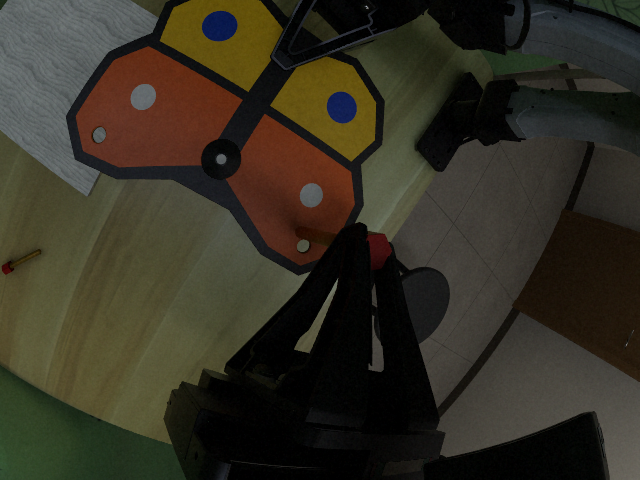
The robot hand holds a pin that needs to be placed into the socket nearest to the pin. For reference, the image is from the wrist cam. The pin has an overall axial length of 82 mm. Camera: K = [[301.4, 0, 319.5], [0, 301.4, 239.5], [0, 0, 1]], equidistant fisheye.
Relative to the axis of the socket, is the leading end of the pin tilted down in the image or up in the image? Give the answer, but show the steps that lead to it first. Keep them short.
Leading end at [300, 231]
50 mm back along its center line: [338, 242]
If it were straight, that would be at [329, 257]
The difference has a component of 13.5 px up in the image
At about 1.88 px/mm, that's 13.5 / 1.88 = 7.2 mm
Its back end leans asin(7.2 / 50) = 8° that way, so its leading end points down in the image
Final answer: down

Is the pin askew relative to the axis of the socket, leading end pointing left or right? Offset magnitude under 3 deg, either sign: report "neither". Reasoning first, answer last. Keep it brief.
Leading end at [300, 231]
50 mm back along its center line: [338, 242]
If it were straight, that would be at [329, 257]
The difference has a component of 9.3 px right
At about 1.84 px/mm, that's 9.3 / 1.84 = 5.1 mm
Its back end leans asin(5.1 / 50) = 6° that way, so its leading end points left
Final answer: left

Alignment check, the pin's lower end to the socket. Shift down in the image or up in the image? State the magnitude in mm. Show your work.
Leading end at [300, 231], socket at [303, 246]
Gap along the axis ≈ 3.7 mm
Pushed straight in, it lands at [298, 230]
Its miss has a component of 16.5 px up in the image
Scale that way ≈ 1.43 px/mm
Offset = 16.5 / 1.43 = 11.5 mm
Final answer: down, 11.5 mm
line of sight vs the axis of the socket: 25 deg
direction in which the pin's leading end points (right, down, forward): [-0.44, -0.13, 0.89]
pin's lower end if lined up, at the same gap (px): [305, 248]
